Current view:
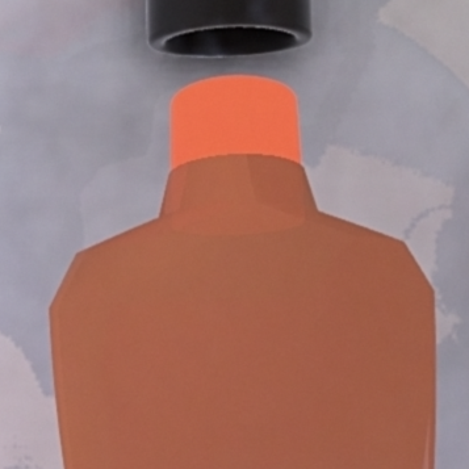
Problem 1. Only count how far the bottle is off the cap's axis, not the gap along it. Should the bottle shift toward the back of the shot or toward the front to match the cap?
Toward the back
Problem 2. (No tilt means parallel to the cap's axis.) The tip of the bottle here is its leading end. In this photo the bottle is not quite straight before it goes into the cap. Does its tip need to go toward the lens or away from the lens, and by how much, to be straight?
Toward the lens, 19.8°
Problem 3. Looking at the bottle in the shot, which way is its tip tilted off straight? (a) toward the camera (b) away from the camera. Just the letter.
b
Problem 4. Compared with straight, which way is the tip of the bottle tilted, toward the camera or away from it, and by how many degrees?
Away from the camera, 19.8°
